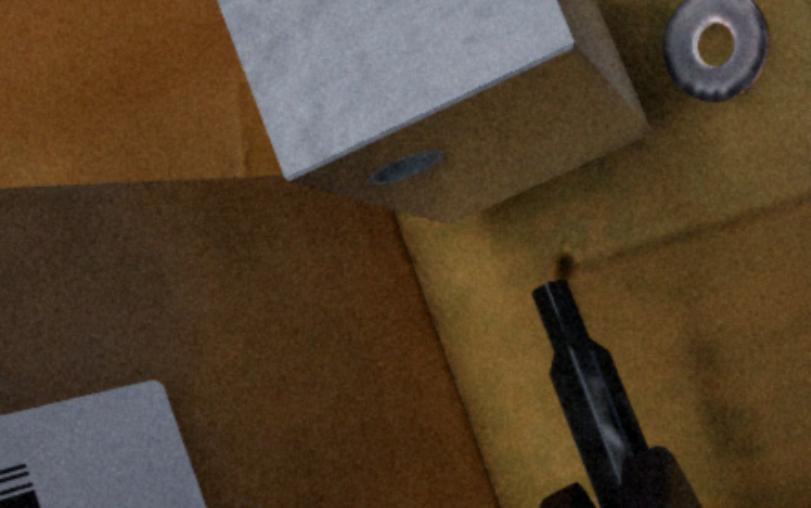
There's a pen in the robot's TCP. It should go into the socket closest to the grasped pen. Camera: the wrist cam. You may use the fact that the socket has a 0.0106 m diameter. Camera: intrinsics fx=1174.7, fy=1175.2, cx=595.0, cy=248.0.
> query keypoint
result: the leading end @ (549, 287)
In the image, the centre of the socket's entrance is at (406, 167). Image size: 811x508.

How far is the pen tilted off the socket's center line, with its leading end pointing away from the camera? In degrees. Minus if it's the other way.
10
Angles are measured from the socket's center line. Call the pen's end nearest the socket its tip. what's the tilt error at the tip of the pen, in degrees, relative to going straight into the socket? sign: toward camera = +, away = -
-10°
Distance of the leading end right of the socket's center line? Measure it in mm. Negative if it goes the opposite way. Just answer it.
14.1
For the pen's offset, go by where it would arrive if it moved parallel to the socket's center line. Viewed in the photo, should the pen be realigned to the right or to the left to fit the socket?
Left
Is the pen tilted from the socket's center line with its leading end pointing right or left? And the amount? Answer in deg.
1° right
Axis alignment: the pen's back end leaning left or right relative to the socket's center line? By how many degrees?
1° left
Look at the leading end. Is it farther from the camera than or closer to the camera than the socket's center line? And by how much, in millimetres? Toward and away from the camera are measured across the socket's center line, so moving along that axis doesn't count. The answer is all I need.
6.9 mm closer
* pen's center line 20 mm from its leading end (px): (596, 405)
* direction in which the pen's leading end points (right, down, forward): [-0.36, -0.88, 0.30]
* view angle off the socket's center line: 75°
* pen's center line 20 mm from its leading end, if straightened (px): (598, 407)
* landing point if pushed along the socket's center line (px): (483, 125)
